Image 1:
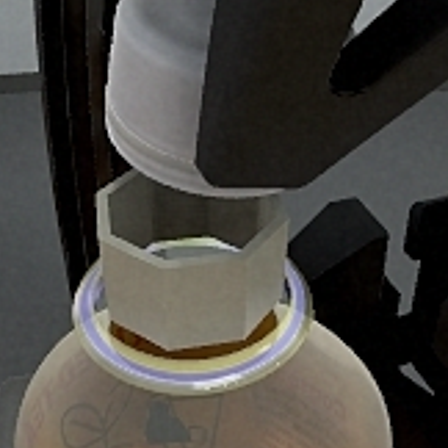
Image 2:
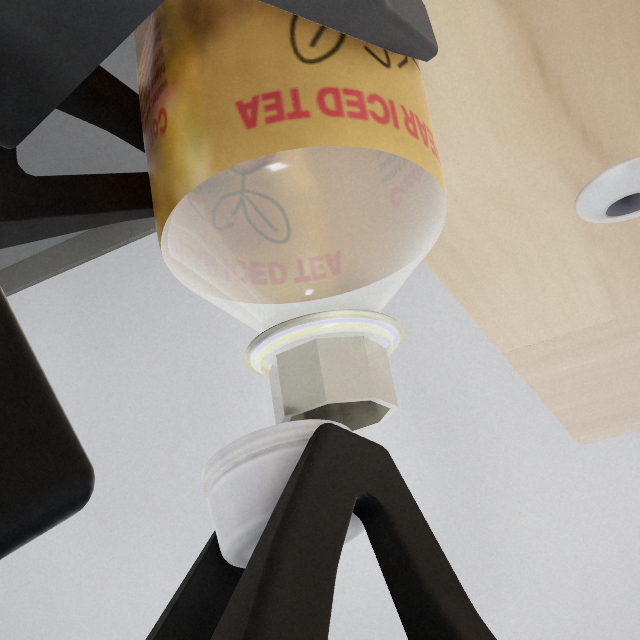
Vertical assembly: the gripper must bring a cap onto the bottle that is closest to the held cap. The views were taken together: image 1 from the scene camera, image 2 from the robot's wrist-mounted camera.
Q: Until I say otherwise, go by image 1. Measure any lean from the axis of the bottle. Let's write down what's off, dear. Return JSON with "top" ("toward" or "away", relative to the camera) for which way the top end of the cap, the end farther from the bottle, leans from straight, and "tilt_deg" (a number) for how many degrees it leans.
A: {"top": "toward", "tilt_deg": 10}

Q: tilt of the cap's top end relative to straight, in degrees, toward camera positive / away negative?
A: +10°

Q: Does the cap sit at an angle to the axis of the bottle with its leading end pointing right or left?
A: left

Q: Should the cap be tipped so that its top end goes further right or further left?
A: left

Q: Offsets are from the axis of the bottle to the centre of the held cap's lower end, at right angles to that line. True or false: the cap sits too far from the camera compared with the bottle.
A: True

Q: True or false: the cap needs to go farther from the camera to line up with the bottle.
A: False

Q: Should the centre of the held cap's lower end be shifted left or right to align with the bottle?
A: left

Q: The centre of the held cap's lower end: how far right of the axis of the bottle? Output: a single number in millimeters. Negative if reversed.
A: +3.8
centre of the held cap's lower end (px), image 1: [221, 117]
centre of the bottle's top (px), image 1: [189, 205]
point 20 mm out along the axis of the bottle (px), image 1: [191, 45]
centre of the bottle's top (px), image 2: [337, 419]
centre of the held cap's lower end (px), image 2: [279, 459]
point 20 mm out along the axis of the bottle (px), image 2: [355, 523]
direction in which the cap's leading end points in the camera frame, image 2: [-0.27, -0.79, 0.54]
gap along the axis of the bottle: 5.8 mm
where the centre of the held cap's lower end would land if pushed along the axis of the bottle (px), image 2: [275, 430]
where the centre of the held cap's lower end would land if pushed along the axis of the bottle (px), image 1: [219, 156]
